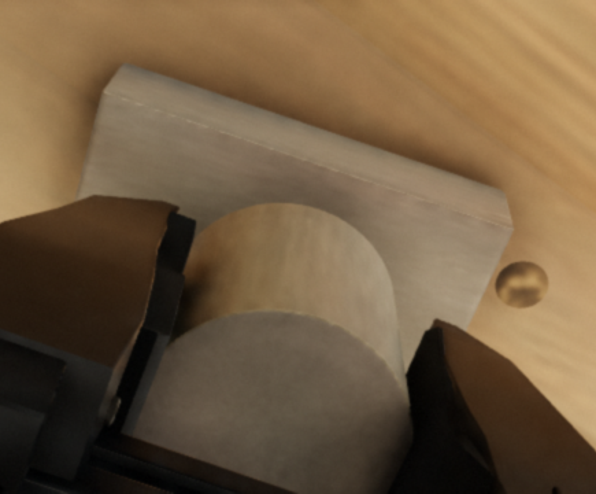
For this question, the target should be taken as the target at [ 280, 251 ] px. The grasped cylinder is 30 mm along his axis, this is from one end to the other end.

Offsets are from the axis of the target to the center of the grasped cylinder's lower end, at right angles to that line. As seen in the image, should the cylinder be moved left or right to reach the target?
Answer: Left
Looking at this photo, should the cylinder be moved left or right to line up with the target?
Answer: It should be moved left.
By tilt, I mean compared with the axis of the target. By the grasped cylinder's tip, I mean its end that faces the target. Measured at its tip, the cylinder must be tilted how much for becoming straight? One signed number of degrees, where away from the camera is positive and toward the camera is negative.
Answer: -3°
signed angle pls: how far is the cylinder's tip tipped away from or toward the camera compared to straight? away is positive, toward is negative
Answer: +3°
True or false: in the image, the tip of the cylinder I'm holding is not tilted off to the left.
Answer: False
